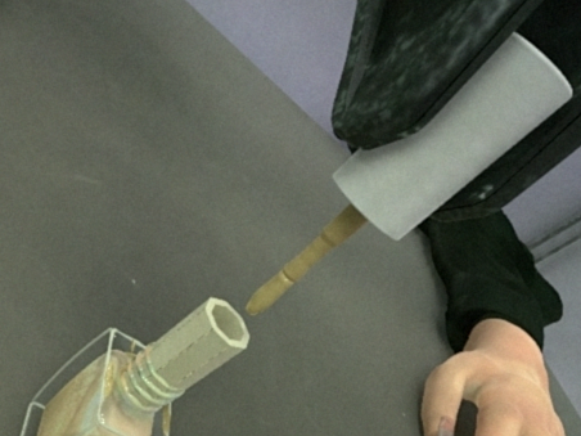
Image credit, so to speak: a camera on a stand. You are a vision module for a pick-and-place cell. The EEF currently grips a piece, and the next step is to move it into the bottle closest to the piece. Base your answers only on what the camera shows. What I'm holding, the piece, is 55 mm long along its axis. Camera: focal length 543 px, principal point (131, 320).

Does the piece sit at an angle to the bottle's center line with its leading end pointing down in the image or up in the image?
Down
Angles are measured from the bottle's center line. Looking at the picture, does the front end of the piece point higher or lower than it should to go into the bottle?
lower
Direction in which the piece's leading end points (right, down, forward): [-0.58, 0.62, 0.53]
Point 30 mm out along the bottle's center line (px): (369, 217)
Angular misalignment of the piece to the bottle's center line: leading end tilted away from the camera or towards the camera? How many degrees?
Towards, 4°
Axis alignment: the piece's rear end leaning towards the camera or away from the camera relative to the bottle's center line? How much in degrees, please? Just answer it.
Away, 4°
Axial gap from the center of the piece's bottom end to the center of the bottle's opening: 2.0 mm
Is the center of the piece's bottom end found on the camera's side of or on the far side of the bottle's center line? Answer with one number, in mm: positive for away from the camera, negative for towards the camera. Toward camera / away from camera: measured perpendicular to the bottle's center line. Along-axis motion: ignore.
5.9
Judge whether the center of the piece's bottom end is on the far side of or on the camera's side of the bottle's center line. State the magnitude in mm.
Far side, 5.9 mm
